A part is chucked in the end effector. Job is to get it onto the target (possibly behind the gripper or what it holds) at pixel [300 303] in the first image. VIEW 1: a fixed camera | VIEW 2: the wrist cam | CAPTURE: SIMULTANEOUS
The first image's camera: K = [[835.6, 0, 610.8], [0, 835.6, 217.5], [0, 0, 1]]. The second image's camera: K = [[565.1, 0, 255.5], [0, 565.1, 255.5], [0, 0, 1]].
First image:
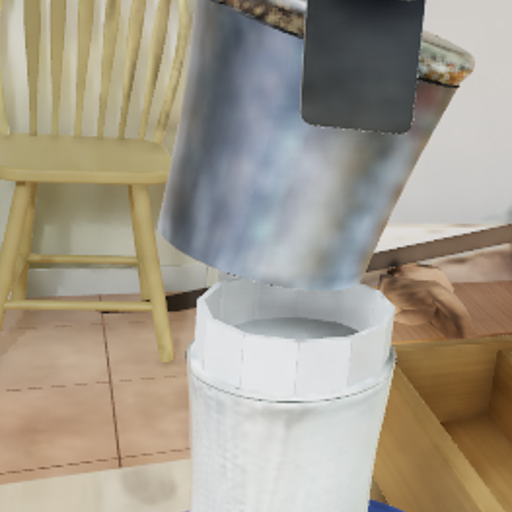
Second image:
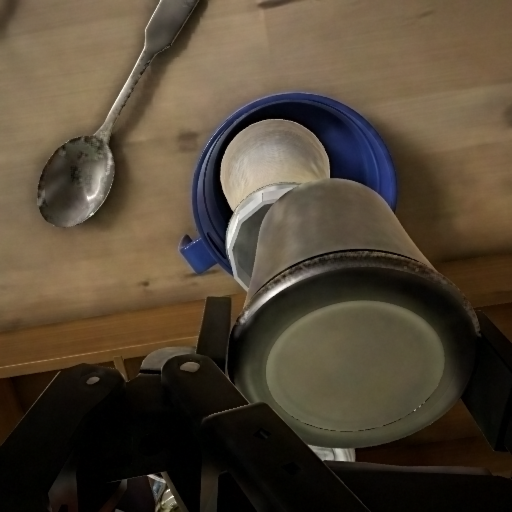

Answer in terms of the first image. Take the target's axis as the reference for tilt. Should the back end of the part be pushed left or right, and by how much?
Left, 12°
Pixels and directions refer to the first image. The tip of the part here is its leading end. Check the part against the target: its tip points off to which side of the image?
Left
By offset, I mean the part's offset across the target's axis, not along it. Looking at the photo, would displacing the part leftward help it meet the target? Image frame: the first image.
No
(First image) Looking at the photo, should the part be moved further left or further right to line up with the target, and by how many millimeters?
Further right, 9 mm
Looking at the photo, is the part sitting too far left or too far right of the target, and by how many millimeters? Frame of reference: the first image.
Too far left, 9 mm
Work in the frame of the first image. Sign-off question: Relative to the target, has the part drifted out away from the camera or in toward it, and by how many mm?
Out away from the camera, 12 mm
